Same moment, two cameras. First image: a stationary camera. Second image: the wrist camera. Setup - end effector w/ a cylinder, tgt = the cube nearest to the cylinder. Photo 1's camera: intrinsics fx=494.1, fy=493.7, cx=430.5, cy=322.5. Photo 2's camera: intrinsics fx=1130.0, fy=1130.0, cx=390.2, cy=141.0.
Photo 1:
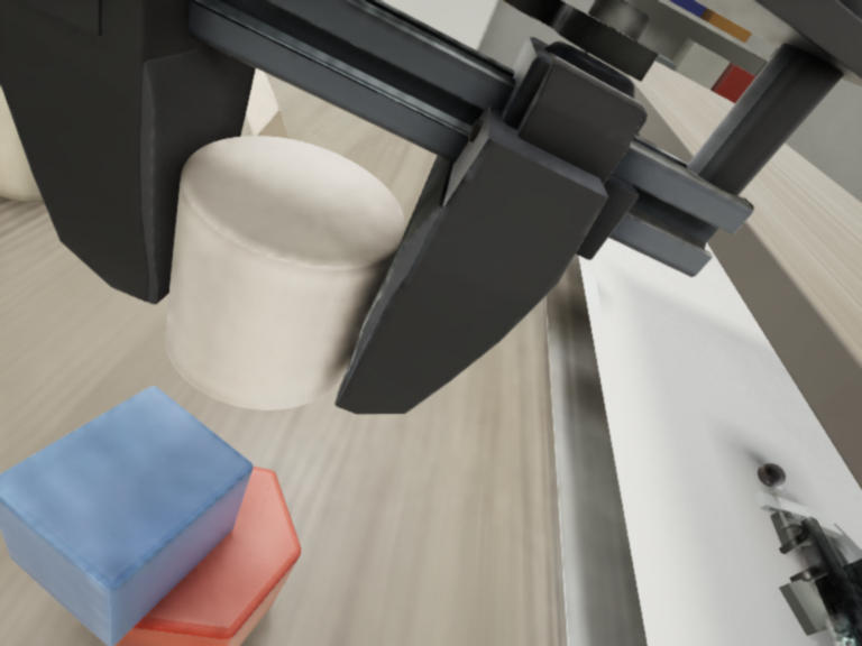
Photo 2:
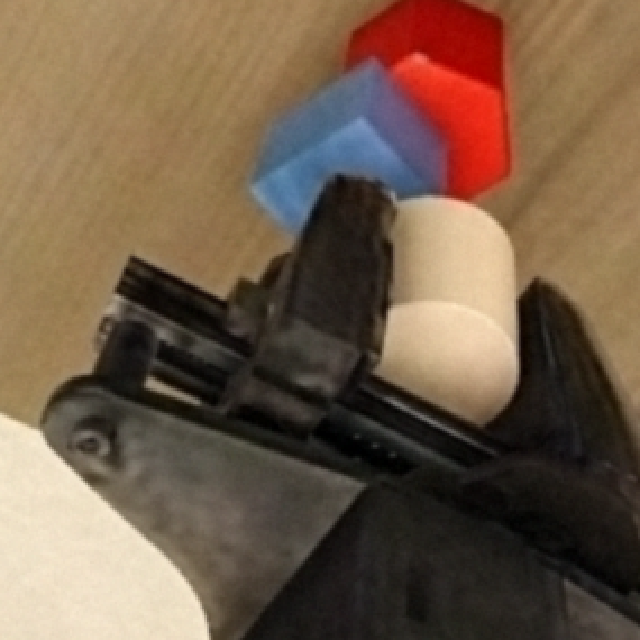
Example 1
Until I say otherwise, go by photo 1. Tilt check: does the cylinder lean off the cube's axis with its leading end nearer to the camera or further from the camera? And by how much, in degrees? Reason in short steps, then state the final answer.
Leading end at (264, 338)
20 mm back along its center line: (288, 247)
If it were straight, that would be at (289, 245)
The difference has a component of 1.3 px nearer to the camera
At about 4.17 px/mm, that's 1.3 / 4.17 = 0.3 mm
Its rear end leans asin(0.3 / 20) = 1° that way, so its leading end points further from the camera
Answer: 1° further
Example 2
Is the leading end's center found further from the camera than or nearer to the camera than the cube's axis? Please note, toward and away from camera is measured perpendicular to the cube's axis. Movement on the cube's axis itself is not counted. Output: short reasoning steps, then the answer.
Photo 1: leading end at (264, 338), cube at (134, 471)
Photo 2: leading end at (431, 263), cube at (345, 201)
Let g be the gap along the axis, d the offset away from photo 1's camera, and s the offset to the right in photo 1
s ≈ 17.1 mm
In photo 1 it looks 19.6 mm out along the axis: 0.49 g + 0.86 d - 0.14 s = 19.6
In photo 2 it looks 8.0 mm out along the axis: 0.55 g - 0.84 d + 0.01 s = 8.0
Solving: g = 28.5 mm, d = 9.3 mm
Answer: Further
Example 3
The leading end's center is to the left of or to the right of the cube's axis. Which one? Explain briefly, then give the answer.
Leading end at (264, 338), cube at (134, 471)
Gap along the axis ≈ 28.5 mm
Pushed straight on, it lands at (240, 431)
Its miss has a component of 98.2 px to the right
Scale that way ≈ 5.75 px/mm
Offset = 98.2 / 5.75 = 17.1 mm
Answer: Right
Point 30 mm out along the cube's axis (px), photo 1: (137, 364)
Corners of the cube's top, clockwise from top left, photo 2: (244, 190), (362, 113), (447, 213), (330, 281)
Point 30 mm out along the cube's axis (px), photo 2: (328, 290)
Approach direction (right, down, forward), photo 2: [0.07, -0.49, 0.87]
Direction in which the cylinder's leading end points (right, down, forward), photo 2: [0.07, -0.51, 0.86]
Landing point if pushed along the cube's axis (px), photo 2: (436, 180)
